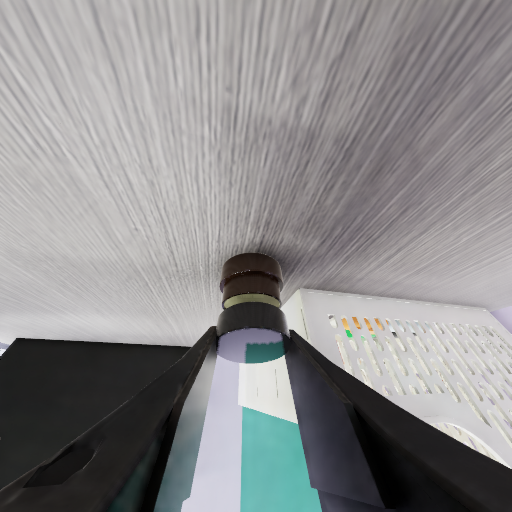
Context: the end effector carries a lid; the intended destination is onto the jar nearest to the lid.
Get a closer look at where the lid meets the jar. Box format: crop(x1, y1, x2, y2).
crop(210, 260, 320, 370)
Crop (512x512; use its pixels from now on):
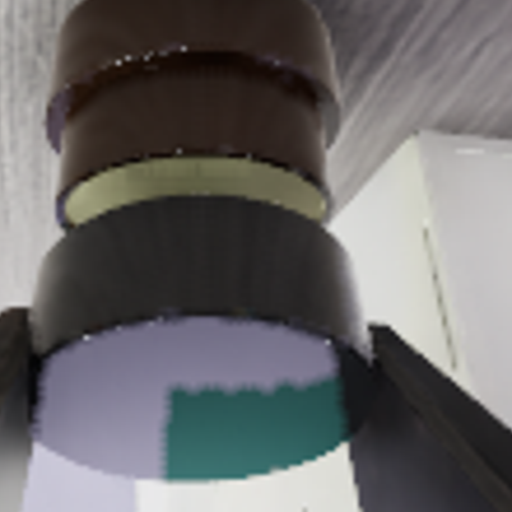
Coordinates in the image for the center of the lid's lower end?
[197, 293]
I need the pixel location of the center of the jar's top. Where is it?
[195, 217]
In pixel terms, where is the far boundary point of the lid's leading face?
[197, 371]
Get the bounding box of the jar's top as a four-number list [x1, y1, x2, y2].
[52, 151, 334, 267]
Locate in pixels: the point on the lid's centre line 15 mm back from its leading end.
[198, 405]
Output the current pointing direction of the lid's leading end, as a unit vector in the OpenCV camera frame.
[-0.03, -0.59, 0.80]
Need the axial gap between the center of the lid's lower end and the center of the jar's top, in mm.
9 mm
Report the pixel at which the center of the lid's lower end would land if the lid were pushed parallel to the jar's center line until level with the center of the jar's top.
[196, 232]
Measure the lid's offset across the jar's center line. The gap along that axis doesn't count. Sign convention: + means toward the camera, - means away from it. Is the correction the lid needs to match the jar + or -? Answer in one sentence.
The correction is +.
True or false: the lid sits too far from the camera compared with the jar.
True
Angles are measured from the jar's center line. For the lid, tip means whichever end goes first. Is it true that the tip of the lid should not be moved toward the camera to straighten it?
No
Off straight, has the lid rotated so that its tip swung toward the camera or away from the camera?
Away from the camera
